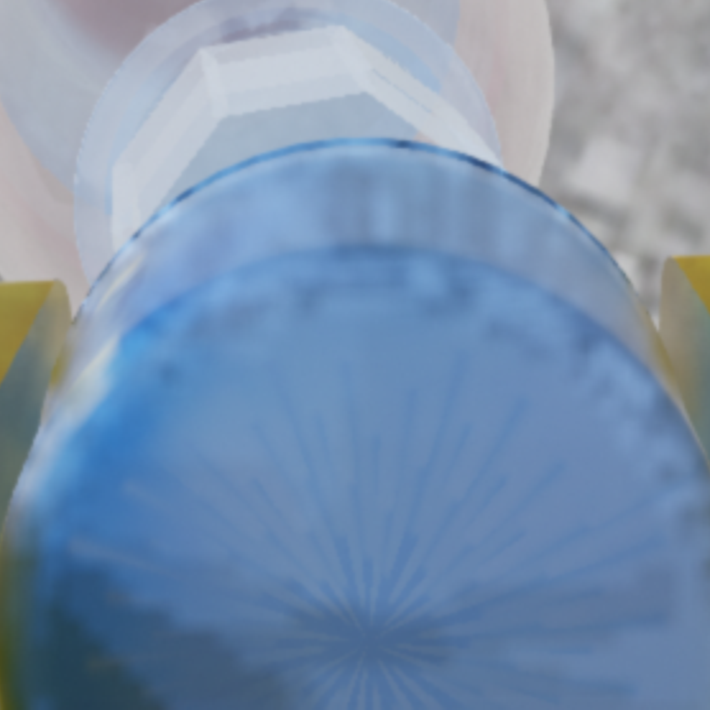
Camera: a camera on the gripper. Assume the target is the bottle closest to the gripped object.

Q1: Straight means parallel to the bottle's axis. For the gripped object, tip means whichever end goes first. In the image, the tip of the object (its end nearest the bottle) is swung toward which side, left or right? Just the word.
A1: right
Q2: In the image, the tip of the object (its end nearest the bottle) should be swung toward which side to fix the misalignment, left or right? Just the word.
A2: left
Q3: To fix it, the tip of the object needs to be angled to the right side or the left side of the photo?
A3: It needs to be angled to the left side.
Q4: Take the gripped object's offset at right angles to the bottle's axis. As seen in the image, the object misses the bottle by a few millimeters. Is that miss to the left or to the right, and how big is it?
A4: To the left, 0.7 mm
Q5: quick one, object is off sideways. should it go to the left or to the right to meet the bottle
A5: to the right
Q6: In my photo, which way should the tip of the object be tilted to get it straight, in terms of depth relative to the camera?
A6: Toward the camera
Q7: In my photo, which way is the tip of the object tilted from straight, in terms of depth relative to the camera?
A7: Away from the camera
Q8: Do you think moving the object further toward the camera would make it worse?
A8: No
